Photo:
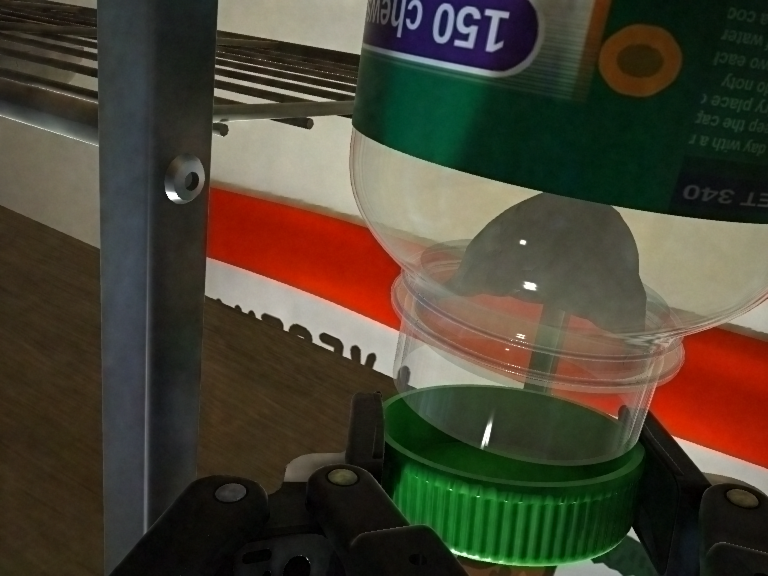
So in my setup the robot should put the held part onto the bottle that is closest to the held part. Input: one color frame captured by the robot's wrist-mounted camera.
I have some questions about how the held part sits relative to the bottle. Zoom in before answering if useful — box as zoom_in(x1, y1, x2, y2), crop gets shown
zoom_in(280, 146, 710, 576)
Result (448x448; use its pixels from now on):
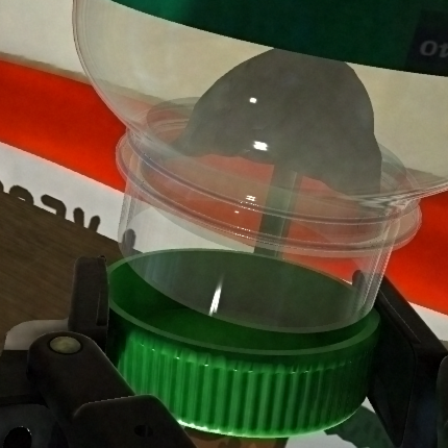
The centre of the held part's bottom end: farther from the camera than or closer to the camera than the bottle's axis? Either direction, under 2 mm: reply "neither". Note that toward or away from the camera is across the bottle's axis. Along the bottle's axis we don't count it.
Farther
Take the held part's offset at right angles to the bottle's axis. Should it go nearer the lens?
Yes
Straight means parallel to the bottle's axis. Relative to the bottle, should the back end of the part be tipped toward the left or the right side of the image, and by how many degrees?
Toward the left side, 8 degrees
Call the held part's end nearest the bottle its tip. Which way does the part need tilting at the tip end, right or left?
Right
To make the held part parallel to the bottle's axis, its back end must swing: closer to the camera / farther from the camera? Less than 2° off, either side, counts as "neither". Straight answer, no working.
Farther
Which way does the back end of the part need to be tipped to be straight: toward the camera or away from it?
The back end needs to be tipped away from the camera.
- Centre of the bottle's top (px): [243, 255]
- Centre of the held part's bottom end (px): [234, 291]
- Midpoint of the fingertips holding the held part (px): [221, 292]
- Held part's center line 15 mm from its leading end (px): [227, 357]
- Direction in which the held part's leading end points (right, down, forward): [0.06, -0.98, -0.18]
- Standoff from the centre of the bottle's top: 1.39 cm
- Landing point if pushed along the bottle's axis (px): [247, 234]
